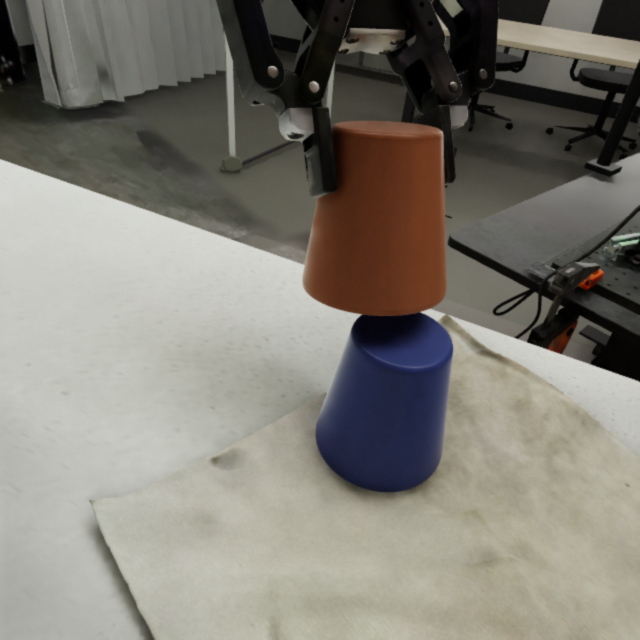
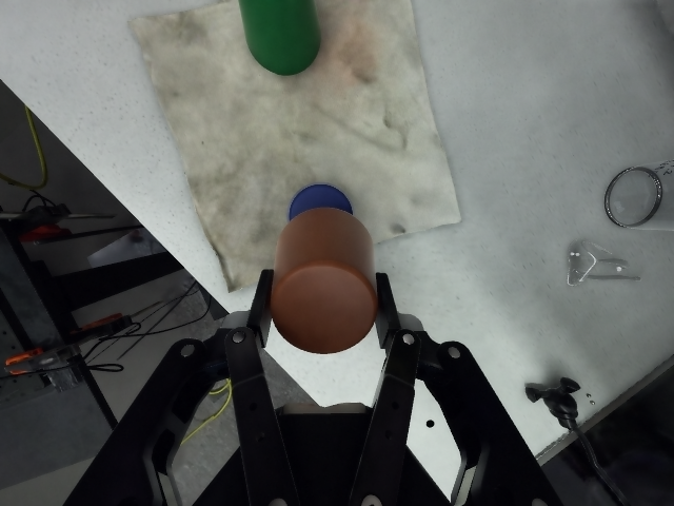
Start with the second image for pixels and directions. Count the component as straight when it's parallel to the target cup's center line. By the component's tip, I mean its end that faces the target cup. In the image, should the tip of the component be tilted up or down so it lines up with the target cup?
down
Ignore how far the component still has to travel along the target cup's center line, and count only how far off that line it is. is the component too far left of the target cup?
no
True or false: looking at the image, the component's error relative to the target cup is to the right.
True
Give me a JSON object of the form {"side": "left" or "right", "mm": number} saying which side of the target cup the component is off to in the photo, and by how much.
{"side": "right", "mm": 3.2}
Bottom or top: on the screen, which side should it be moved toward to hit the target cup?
top
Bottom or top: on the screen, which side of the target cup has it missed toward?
bottom
